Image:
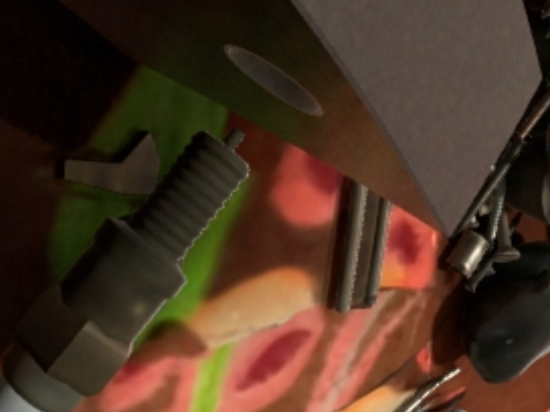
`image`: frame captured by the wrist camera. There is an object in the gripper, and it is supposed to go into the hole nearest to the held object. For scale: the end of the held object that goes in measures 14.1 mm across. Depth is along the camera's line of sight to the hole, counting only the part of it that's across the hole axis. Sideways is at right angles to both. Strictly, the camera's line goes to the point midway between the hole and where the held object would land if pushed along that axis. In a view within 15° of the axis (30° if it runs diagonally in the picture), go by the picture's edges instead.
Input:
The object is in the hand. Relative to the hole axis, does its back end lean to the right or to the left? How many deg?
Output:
Left, 3°

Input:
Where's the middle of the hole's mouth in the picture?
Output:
[273, 80]

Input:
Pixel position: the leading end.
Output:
[239, 130]

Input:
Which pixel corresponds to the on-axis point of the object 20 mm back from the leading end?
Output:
[150, 246]

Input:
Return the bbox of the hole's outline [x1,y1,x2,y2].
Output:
[228, 48, 318, 112]

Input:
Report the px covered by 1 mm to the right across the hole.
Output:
7.0

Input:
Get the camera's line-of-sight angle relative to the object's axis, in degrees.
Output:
83°

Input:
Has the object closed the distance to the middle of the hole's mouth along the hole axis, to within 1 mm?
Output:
No

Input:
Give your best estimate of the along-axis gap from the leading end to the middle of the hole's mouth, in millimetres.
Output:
9.4 mm

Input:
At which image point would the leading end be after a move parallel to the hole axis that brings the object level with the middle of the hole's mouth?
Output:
[276, 74]
